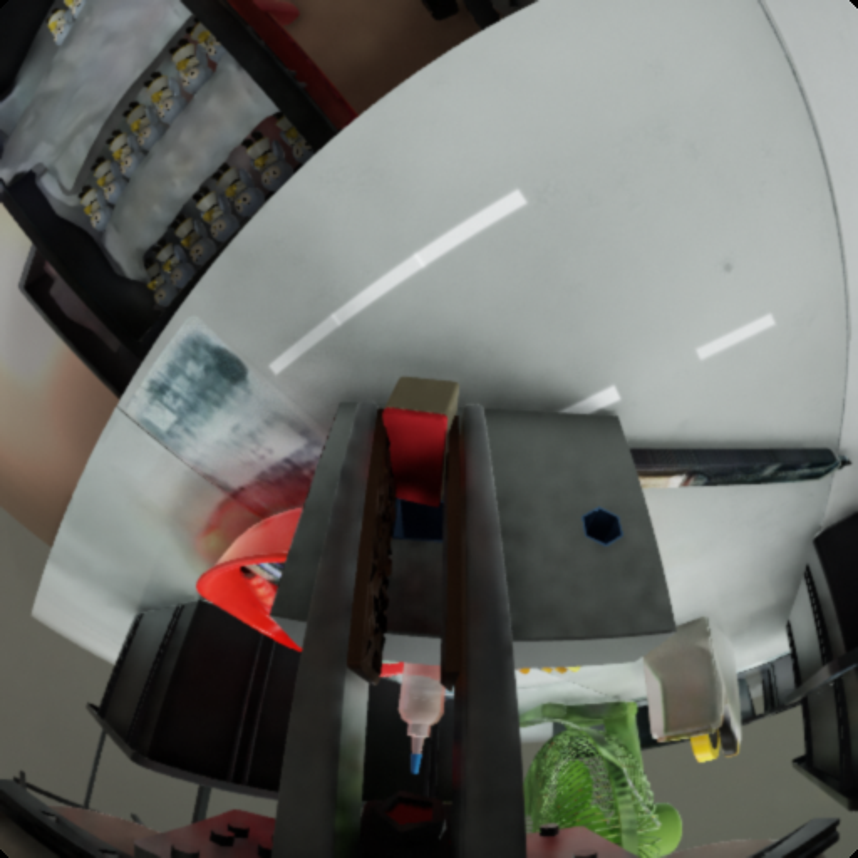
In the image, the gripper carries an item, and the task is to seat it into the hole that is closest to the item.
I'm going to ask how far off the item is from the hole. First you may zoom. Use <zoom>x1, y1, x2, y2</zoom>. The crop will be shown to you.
<zoom>310, 340, 580, 610</zoom>
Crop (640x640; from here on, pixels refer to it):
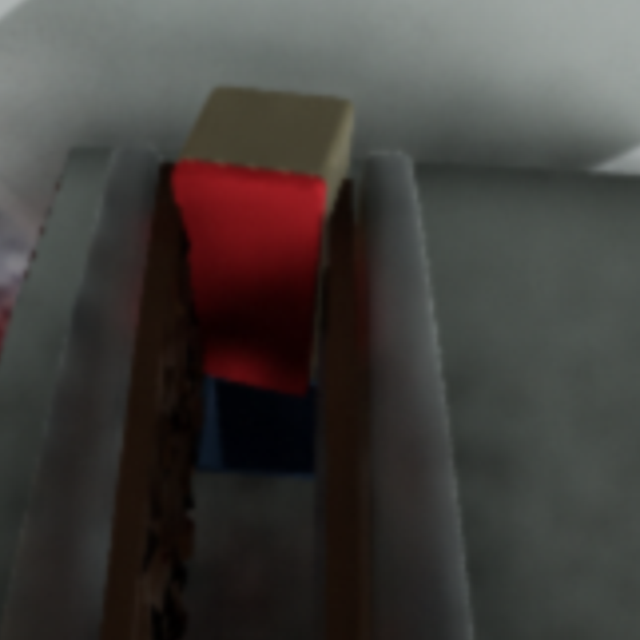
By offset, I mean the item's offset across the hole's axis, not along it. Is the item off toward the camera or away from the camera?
away from the camera
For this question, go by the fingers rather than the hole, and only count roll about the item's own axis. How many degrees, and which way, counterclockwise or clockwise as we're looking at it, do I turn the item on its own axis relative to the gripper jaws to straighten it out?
15 degrees counterclockwise
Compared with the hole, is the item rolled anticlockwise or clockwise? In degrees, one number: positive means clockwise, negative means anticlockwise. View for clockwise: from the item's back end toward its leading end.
12
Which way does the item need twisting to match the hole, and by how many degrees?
Counterclockwise, 12°
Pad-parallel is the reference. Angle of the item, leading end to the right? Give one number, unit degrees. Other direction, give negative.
1
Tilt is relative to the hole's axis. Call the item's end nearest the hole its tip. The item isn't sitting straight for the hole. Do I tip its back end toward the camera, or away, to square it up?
Away
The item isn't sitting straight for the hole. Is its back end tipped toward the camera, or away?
Toward
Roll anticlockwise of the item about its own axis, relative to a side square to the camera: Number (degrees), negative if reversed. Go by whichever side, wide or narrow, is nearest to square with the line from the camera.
-19
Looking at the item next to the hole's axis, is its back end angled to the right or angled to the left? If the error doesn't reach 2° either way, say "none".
none
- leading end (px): (266, 349)
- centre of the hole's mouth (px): (267, 425)
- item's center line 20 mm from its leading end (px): (262, 235)
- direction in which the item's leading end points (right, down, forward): [0.01, 0.61, 0.80]
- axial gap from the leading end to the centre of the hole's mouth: 9.1 mm
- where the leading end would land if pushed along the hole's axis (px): (268, 400)
